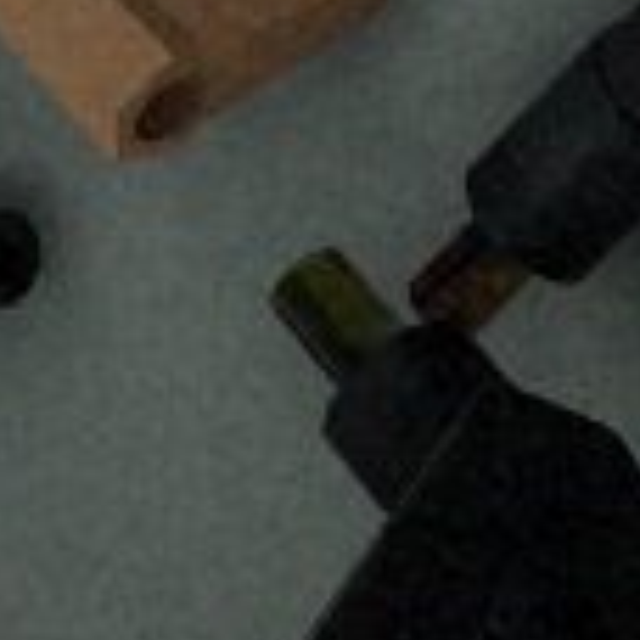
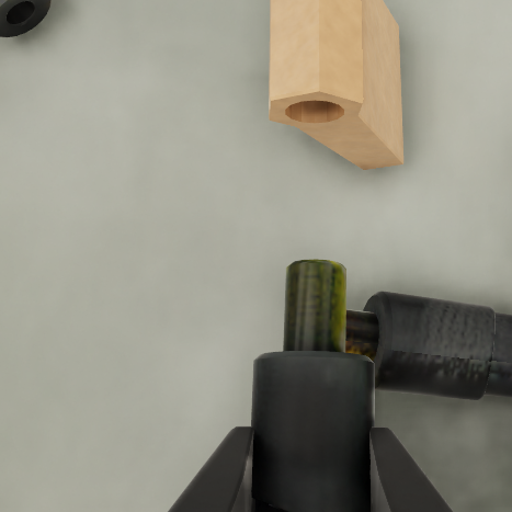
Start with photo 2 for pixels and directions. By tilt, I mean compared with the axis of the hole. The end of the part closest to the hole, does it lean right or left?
It leans right.
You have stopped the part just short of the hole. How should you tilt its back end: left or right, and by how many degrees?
Right, 1.5°
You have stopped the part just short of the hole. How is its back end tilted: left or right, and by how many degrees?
Left, 1.5°
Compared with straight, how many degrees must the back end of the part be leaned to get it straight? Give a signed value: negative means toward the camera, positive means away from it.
+1.5°
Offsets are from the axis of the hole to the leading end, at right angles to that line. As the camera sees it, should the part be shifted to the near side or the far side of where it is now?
the far side
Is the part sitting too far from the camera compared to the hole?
No
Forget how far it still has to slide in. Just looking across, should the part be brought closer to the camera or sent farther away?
farther away
